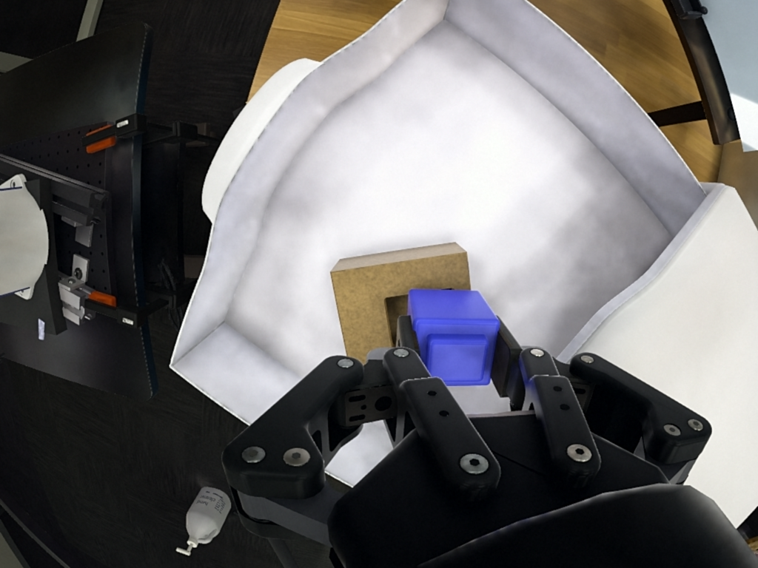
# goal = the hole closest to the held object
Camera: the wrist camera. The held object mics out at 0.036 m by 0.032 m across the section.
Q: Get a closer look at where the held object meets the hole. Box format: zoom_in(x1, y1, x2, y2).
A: zoom_in(360, 230, 550, 420)
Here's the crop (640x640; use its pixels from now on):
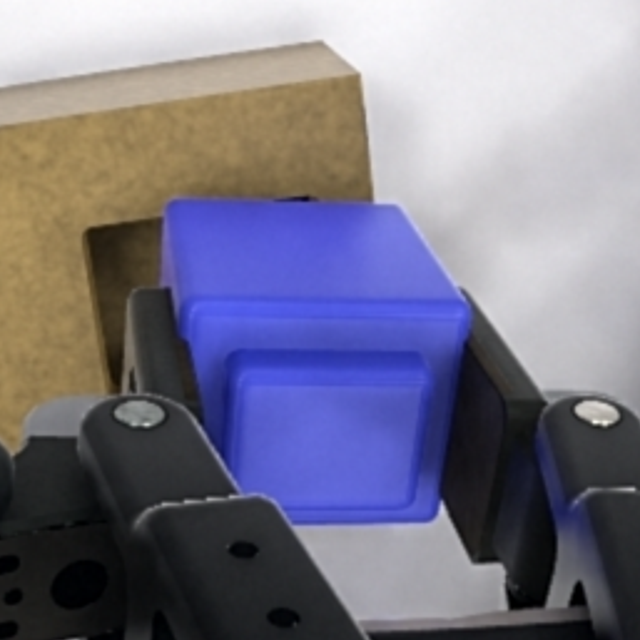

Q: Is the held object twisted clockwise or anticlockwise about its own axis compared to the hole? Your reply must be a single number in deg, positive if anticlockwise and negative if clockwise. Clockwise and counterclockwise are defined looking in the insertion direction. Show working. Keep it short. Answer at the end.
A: Across its leading end, its midline runs from (159, 295) to (392, 299)
Matched to the hole, that would run from (160, 314) to (392, 280)
So it's rolled about 10° clockwise
=> -10

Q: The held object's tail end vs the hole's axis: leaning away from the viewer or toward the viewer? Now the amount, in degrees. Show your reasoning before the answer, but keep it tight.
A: If it were straight, the held object would be seen about 21° from end-on
It's seen about 24° from end-on
Its tail end leans 24 - 21 = 3° away from the viewer, so its leading end points toward the viewer
=> 3° away

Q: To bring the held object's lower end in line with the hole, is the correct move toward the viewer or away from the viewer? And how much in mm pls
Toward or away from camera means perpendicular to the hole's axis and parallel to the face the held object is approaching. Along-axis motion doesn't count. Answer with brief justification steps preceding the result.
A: Leading end at (277, 297), hole at (213, 312)
Gap along the axis ≈ 3.1 mm
Pushed straight in, it lands at (275, 290)
Its miss has a component of 2.8 px toward the viewer
Scale that way ≈ 6.09 px/mm
Offset = 2.8 / 6.09 = 0.5 mm
=> 0.5 mm away
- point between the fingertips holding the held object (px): (292, 348)
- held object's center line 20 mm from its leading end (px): (296, 354)
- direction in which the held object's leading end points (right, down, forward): [0.02, -0.31, 0.95]
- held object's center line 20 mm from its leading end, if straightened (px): (295, 346)
